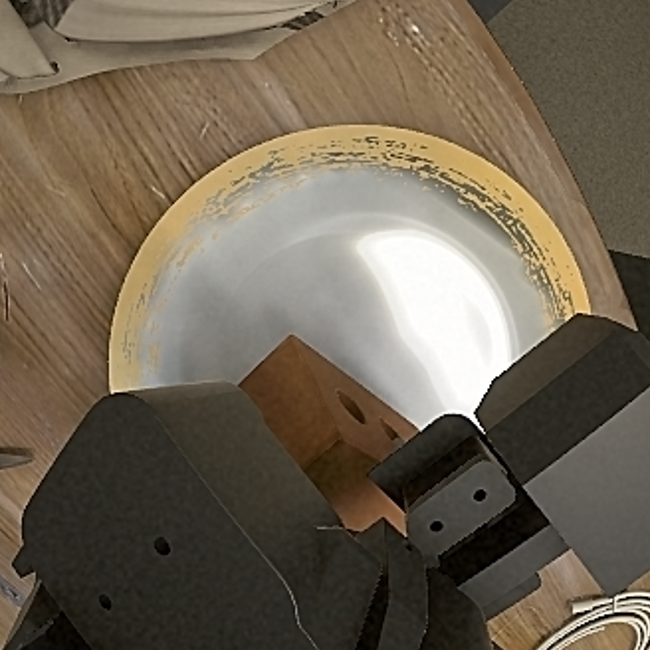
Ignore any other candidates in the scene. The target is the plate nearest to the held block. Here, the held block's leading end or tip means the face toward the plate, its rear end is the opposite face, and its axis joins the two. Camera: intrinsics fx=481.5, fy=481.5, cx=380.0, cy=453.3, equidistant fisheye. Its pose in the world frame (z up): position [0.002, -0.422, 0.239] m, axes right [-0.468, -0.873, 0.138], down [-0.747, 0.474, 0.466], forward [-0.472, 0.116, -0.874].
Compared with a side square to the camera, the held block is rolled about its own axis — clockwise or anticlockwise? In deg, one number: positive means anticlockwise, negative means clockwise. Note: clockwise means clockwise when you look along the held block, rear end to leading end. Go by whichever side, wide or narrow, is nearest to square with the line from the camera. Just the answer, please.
21
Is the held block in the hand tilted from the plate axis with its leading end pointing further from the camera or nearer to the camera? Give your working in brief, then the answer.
If it were straight, the held block would be seen about 23° from end-on
It's seen about 50° from end-on
Its rear end leans 50 - 23 = 27° further from the camera, so its leading end points nearer to the camera
So: nearer
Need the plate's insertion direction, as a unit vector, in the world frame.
[0.00, 0.00, -1.00]
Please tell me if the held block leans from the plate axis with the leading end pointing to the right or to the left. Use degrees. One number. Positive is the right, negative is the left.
-12
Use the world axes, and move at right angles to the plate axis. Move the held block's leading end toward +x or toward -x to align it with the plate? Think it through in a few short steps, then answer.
Move to the right ≈ 13.4 mm, along [-0.31, -0.95, 0.00]
Move further from the camera ≈ 4.8 mm, along [-0.95, 0.31, 0.00]
x: 13.4 × -0.31 + 4.8 × -0.95 = -8.7 mm
So: -x
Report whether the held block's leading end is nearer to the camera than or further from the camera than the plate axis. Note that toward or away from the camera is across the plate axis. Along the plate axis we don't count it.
nearer
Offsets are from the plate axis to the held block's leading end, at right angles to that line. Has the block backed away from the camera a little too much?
No
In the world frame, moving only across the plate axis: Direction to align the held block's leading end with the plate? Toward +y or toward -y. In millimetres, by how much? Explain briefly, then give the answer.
Move to the right ≈ 13.4 mm, along [-0.31, -0.95, 0.00]
Move further from the camera ≈ 4.8 mm, along [-0.95, 0.31, 0.00]
y: 13.4 × -0.95 + 4.8 × 0.31 = -11.2 mm
So: -y, 11.2 mm
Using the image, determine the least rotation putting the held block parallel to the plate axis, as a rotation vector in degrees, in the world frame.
[-4, 29, 0]
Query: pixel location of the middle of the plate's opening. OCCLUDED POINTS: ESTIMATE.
[362, 393]
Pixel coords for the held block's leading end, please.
[336, 411]
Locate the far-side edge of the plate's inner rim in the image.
[400, 578]
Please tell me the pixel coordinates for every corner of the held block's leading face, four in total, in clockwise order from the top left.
[228, 391], [290, 331], [417, 426], [368, 466]
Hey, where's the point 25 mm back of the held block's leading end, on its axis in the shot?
[357, 453]
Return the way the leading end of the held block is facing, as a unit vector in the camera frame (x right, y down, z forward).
[-0.40, -0.74, 0.54]
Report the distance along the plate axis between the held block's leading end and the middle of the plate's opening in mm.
Unclear at this size: roughly 11 to 36 mm. A closer look would help.
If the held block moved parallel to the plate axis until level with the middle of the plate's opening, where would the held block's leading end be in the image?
[333, 390]
